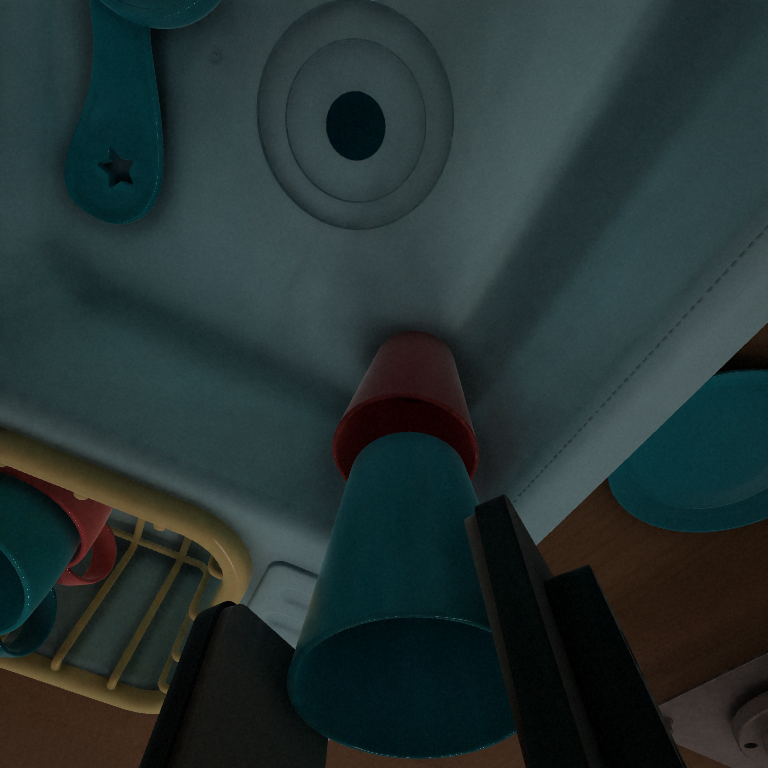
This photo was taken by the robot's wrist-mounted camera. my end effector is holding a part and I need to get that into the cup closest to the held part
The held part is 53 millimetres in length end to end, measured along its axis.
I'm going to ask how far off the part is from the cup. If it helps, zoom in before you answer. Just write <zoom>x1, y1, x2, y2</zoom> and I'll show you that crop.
<zoom>140, 310, 580, 750</zoom>
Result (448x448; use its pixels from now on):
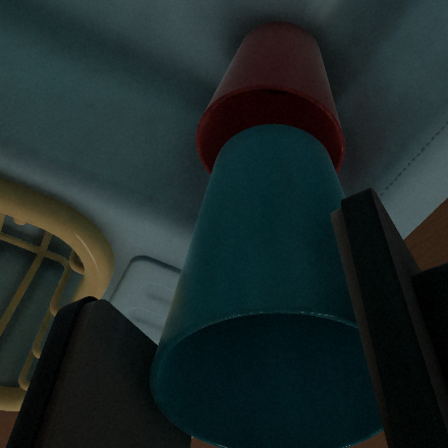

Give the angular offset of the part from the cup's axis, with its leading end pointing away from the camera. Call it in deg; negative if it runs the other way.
3

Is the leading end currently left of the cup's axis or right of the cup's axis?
right

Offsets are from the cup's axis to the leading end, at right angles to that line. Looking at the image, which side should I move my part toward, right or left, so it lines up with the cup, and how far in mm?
Left, 1.8 mm

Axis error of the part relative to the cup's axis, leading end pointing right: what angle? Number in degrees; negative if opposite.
-5
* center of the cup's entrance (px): x=269, y=149
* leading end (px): x=273, y=172
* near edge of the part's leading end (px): x=278, y=123
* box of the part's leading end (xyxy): [213, 123, 332, 216]
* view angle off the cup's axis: 40°
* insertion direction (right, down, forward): [0.11, -0.51, 0.85]
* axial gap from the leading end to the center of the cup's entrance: 9.2 mm
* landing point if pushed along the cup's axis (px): x=275, y=150
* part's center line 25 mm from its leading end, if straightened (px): x=265, y=252
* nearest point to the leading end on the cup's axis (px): x=266, y=171
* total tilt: 6°
